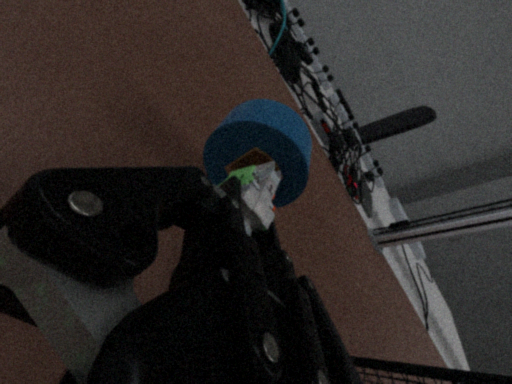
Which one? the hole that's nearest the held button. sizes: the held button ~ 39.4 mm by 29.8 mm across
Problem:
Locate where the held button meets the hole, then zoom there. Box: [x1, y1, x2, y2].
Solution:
[190, 80, 330, 220]
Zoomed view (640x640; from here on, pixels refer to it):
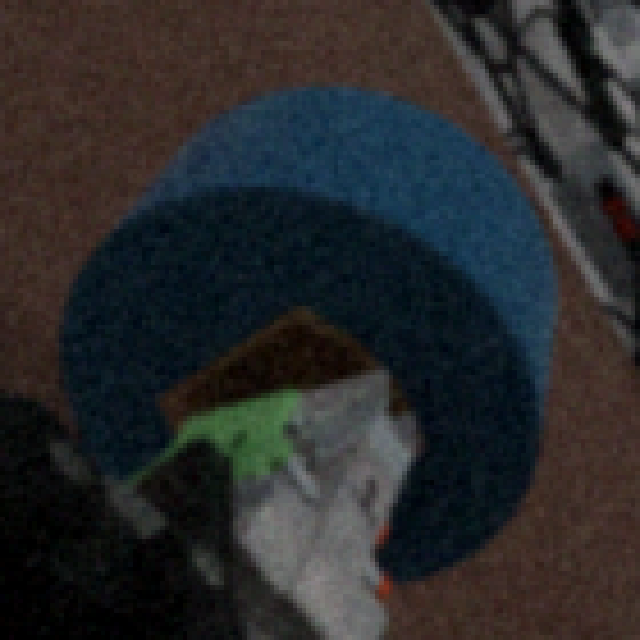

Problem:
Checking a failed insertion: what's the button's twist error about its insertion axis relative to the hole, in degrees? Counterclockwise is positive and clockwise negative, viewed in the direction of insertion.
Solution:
-9°

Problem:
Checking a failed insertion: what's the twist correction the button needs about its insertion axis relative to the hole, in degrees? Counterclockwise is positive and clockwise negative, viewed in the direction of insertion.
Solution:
9°

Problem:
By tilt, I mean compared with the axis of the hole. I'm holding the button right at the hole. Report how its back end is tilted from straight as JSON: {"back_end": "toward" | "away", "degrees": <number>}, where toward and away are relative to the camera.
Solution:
{"back_end": "away", "degrees": 6}

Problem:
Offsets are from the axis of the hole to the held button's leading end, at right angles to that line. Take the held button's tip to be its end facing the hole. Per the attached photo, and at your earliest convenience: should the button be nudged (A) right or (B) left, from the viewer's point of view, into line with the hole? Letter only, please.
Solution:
B

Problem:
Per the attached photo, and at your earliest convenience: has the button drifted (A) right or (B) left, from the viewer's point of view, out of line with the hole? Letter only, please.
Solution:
A

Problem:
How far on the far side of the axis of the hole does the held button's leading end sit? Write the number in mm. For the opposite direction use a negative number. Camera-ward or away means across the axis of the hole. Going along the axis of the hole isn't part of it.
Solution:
-12.8

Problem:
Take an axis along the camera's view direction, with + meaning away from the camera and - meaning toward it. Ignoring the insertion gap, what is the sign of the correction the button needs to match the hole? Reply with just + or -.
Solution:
+

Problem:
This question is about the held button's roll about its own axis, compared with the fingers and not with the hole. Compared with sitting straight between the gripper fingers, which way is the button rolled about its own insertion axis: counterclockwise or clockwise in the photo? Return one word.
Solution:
clockwise

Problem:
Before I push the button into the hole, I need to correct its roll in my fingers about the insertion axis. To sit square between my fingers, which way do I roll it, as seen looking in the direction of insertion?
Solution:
Counterclockwise

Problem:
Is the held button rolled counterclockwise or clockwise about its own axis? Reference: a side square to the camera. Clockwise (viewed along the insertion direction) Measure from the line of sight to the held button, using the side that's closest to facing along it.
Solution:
Clockwise

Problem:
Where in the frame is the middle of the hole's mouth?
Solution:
(288, 423)

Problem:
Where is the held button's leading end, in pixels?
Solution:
(322, 413)

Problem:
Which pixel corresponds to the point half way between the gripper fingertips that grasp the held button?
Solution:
(240, 563)

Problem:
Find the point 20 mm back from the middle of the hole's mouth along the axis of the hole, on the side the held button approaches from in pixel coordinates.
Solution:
(258, 494)

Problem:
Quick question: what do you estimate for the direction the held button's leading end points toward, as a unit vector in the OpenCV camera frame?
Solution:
[0.36, -0.70, 0.61]

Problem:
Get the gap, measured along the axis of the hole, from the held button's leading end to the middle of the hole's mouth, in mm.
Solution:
8.6

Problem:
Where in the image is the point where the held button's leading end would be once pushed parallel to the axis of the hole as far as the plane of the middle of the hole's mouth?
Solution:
(333, 384)

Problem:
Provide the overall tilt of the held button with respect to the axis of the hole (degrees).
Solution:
8
